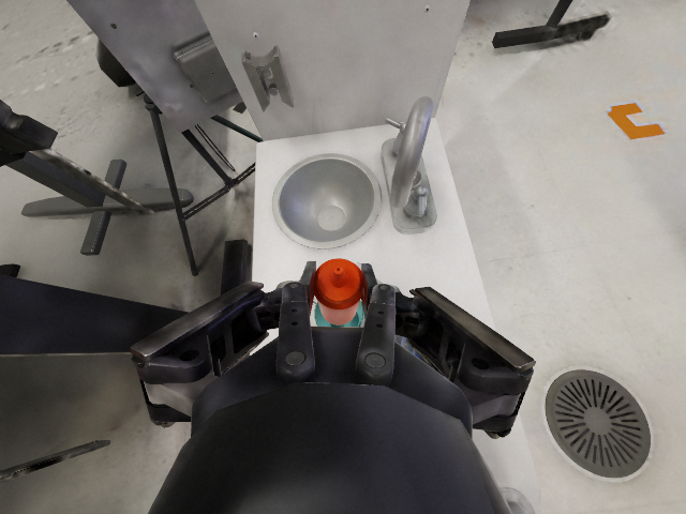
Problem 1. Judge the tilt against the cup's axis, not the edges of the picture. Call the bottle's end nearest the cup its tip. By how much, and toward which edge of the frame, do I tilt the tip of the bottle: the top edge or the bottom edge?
2° toward the top edge

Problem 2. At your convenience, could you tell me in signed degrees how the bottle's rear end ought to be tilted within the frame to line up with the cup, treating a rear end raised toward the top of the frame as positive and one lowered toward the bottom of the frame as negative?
-2°

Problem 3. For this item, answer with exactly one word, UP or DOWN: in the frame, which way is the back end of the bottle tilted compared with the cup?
UP

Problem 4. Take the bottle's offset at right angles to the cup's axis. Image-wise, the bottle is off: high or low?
High

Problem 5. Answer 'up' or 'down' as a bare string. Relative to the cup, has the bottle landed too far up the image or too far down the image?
up

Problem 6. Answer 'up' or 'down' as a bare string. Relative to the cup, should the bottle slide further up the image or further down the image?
down

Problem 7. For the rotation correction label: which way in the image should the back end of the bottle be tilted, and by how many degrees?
Left, 6°
